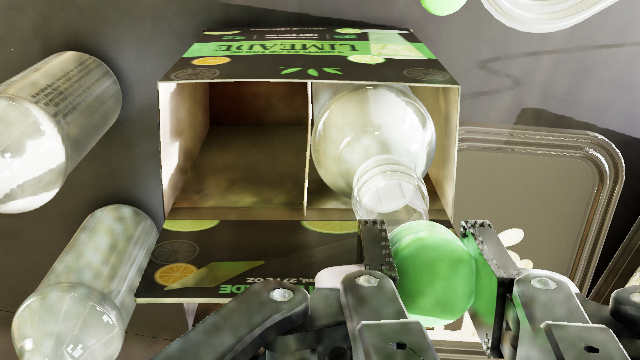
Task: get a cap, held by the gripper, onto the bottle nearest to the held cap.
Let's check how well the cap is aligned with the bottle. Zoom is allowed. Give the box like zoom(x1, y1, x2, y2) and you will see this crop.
zoom(330, 170, 520, 360)
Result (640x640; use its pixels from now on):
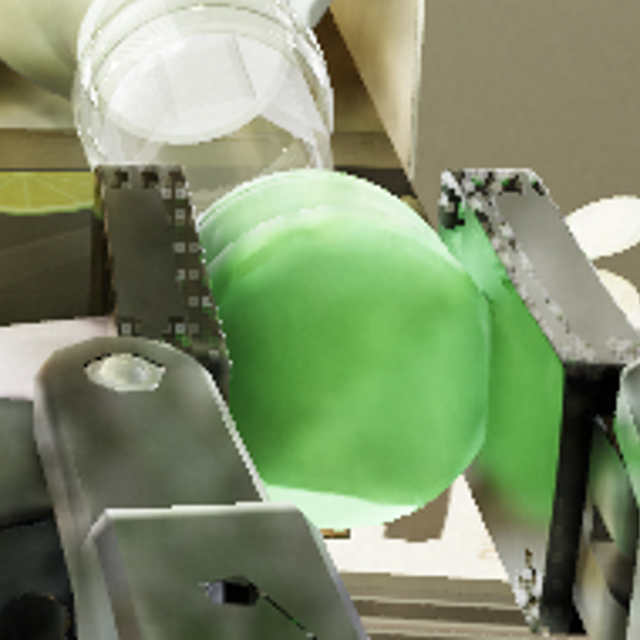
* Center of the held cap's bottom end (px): [304, 311]
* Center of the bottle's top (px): [229, 197]
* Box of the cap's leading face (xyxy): [159, 169, 450, 449]
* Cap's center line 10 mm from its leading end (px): [325, 349]
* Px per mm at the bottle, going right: 11.3
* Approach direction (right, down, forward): [-0.03, -0.42, 0.91]
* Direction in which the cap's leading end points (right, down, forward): [0.01, -0.17, 0.99]
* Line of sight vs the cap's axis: 20°
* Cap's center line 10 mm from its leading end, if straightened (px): [327, 378]
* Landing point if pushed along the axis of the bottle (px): [285, 253]
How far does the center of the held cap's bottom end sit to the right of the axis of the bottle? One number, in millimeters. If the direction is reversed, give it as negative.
3
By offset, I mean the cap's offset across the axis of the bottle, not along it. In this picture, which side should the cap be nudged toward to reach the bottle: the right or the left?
It should be nudged toward the left.
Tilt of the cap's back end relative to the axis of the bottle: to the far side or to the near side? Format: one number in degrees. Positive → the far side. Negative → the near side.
-15
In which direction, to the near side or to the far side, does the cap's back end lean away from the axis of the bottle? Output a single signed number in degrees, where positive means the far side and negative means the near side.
-15
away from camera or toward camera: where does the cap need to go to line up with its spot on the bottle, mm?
toward camera, 7 mm
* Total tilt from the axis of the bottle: 15°
